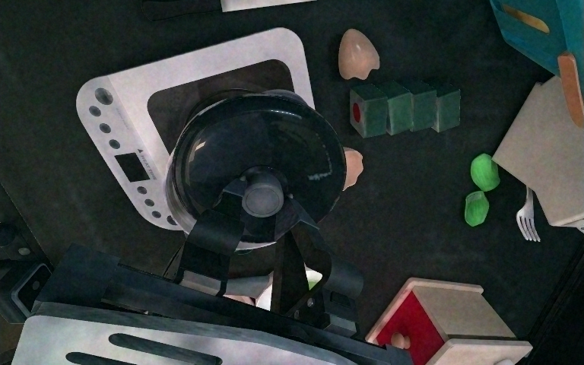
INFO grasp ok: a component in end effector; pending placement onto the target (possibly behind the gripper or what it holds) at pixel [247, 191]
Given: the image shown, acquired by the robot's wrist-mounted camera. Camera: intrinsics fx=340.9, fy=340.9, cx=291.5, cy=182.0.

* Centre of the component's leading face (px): [261, 174]
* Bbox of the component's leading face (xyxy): [174, 92, 344, 237]
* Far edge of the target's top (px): [261, 248]
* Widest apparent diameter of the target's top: 162 px
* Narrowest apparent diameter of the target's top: 133 px
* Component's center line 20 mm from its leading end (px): [261, 191]
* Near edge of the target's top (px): [230, 117]
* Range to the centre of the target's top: 25.0 cm
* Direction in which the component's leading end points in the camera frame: [-0.09, -0.56, 0.83]
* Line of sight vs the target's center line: 35 deg
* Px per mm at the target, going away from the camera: 1.1
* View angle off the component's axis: 32 deg
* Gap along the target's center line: 10 mm
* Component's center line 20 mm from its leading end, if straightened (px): [265, 191]
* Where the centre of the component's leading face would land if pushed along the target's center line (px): [259, 167]
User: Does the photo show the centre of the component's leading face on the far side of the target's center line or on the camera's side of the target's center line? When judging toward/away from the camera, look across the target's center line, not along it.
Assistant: Camera's side
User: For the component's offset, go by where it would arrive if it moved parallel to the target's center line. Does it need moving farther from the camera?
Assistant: Yes.
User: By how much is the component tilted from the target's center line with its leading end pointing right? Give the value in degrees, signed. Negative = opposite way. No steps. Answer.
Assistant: +7
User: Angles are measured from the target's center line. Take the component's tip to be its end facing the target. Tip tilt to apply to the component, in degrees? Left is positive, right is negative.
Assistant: +7°
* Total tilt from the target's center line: 7 deg
